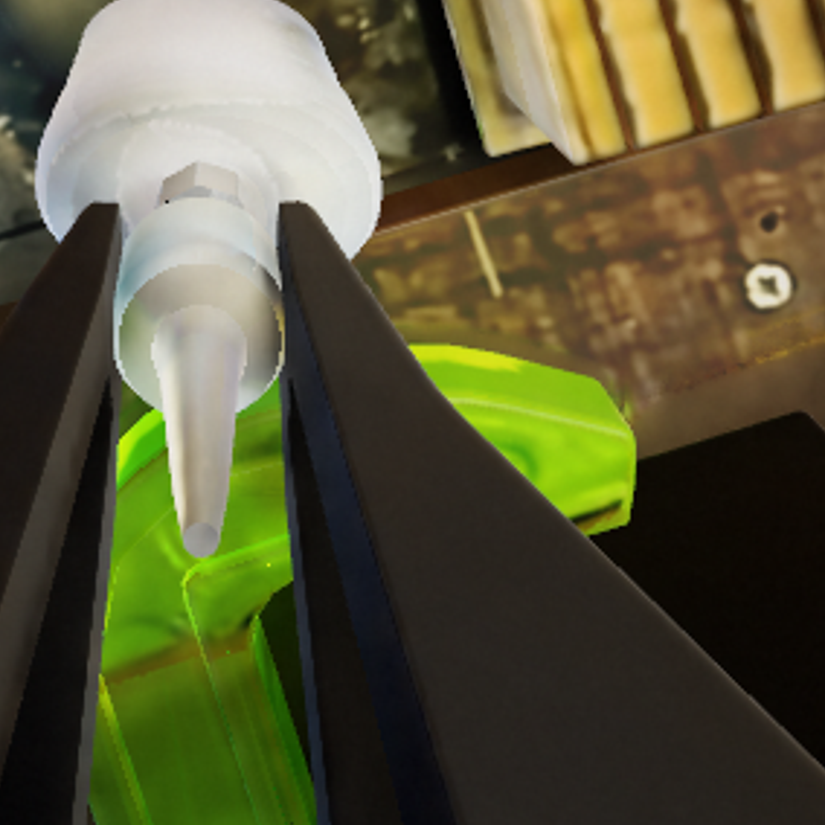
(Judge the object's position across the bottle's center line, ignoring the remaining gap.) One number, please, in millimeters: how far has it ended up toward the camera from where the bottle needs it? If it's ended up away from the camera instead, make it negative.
+2.7 mm

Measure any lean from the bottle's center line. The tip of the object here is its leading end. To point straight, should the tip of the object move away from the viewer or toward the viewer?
away

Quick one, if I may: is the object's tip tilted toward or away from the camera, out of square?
Toward

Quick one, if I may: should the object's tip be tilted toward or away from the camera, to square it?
Away
